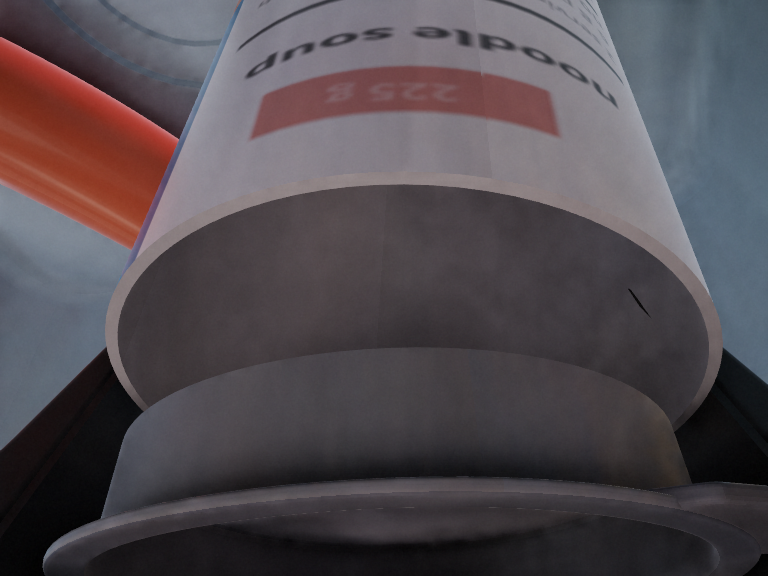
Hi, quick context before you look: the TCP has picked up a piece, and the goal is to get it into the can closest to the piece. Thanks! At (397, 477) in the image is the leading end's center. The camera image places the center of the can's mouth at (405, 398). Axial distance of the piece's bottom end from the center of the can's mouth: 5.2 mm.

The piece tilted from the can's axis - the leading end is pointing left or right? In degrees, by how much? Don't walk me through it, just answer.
3.7 deg left

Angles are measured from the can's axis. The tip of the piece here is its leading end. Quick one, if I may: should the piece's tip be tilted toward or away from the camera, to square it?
Away

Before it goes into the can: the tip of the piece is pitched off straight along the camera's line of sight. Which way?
Toward the lens

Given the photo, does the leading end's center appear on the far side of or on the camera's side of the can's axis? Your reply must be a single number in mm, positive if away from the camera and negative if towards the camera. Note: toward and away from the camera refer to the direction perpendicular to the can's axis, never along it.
8.9

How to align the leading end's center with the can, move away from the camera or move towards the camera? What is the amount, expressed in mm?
8.9 mm towards
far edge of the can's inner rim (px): (401, 500)
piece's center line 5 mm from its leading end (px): (398, 522)
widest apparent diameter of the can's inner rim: 593 px
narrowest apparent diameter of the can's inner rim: 314 px
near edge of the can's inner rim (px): (413, 181)
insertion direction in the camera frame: [0.05, -0.77, 0.64]
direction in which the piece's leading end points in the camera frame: [-0.02, -0.81, 0.59]
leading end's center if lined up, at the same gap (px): (404, 443)
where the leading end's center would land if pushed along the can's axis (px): (398, 435)
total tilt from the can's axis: 5.3 deg
